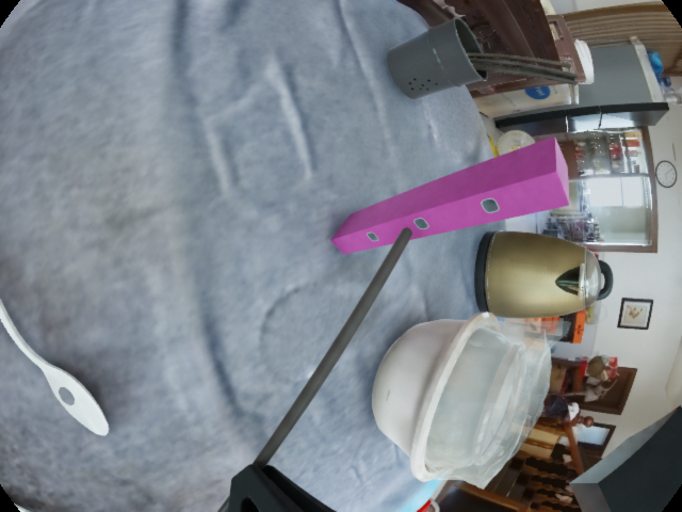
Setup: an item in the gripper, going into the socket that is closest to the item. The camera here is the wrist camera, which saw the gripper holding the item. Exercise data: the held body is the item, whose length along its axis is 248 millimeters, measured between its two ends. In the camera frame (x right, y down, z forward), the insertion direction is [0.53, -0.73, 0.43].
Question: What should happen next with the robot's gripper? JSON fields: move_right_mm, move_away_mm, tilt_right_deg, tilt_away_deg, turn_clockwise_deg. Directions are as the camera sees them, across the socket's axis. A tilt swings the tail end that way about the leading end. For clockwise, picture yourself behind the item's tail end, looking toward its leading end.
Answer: {"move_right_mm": 4.6, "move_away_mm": 2.2, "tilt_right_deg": -1, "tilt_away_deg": 0, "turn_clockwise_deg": 0}
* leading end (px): (408, 230)
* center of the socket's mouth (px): (421, 223)
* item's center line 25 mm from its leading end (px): (388, 265)
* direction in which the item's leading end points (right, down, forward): [0.52, -0.74, 0.43]
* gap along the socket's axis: 11 mm
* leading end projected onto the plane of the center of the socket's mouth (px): (415, 217)
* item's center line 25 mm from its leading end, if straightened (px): (388, 264)
